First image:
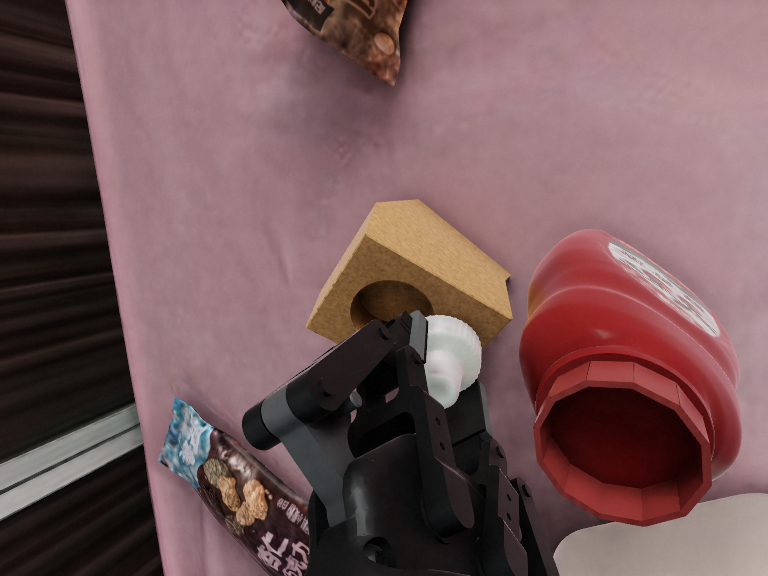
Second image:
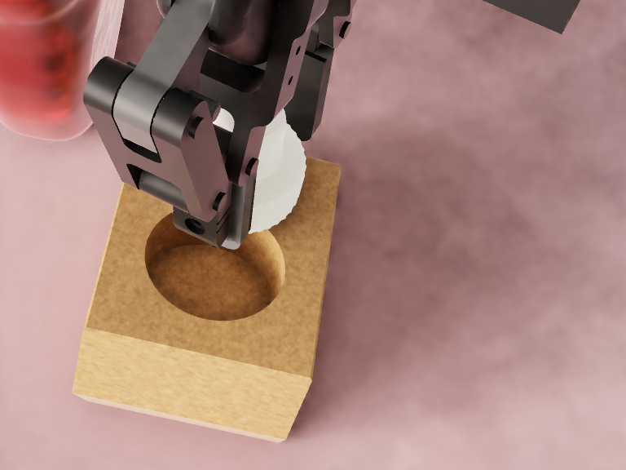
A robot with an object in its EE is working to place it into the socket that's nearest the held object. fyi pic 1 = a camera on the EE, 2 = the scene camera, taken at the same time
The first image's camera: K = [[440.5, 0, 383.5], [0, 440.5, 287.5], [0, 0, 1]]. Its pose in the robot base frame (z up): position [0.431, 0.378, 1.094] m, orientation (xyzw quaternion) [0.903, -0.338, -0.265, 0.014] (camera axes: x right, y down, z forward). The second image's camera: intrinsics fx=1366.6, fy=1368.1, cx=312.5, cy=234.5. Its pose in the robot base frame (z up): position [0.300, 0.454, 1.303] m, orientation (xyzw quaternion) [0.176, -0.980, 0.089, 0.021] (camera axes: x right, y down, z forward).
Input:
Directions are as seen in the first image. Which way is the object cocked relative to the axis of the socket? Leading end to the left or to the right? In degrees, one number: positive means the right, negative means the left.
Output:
3
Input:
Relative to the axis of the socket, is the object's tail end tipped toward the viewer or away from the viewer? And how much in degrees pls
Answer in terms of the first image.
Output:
toward, 3°
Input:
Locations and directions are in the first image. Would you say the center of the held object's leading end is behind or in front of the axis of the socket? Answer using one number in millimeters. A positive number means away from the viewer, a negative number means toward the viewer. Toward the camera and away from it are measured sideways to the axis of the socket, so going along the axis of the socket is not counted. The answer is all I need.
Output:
14.9
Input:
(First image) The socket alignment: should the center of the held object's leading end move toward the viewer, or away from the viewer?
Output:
toward
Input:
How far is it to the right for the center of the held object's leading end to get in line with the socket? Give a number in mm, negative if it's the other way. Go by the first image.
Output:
-25.5
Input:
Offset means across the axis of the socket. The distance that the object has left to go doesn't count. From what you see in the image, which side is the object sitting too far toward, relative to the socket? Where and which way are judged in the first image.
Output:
The right
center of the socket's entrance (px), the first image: (391, 315)
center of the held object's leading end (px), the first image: (440, 347)
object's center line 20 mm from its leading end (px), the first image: (437, 373)
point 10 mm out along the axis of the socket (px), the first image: (389, 328)
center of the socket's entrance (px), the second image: (215, 260)
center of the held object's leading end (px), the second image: (235, 179)
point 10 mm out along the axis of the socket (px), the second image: (221, 240)
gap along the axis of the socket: 2.2 mm
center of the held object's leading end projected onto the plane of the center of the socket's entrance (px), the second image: (233, 184)
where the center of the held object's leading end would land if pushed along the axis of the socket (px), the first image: (440, 344)
